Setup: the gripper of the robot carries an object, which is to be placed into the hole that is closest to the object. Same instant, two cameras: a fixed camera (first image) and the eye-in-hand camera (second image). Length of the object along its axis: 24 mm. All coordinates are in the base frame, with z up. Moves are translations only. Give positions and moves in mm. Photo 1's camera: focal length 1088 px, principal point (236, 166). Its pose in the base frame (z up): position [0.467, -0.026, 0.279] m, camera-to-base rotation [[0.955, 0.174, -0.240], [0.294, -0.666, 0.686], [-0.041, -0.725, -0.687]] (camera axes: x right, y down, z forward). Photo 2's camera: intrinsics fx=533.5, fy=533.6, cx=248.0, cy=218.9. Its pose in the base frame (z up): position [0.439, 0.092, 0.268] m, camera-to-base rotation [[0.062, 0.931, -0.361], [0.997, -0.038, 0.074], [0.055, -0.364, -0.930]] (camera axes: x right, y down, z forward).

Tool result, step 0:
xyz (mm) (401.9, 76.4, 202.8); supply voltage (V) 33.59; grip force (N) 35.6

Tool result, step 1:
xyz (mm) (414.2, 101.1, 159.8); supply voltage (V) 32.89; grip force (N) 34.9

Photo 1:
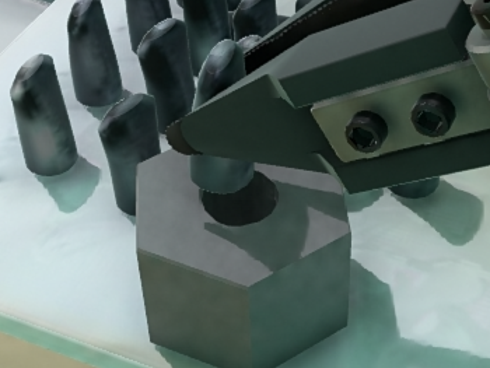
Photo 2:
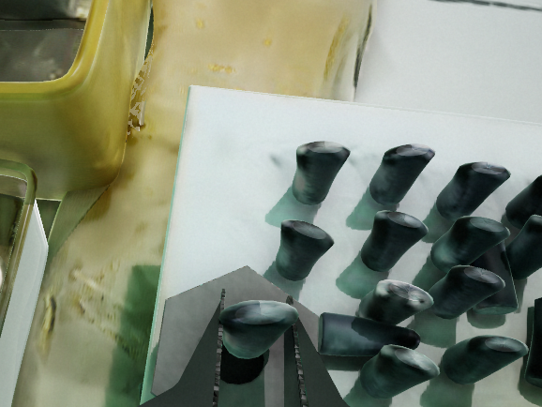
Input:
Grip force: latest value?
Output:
34.9 N
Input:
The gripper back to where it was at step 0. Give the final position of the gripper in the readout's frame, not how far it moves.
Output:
(401.9, 76.4, 202.8)
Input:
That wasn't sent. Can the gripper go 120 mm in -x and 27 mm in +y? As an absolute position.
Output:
(294.2, 128.1, 159.8)
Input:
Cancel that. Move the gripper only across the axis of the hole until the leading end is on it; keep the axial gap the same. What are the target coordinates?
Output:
(418.0, 99.1, 159.8)
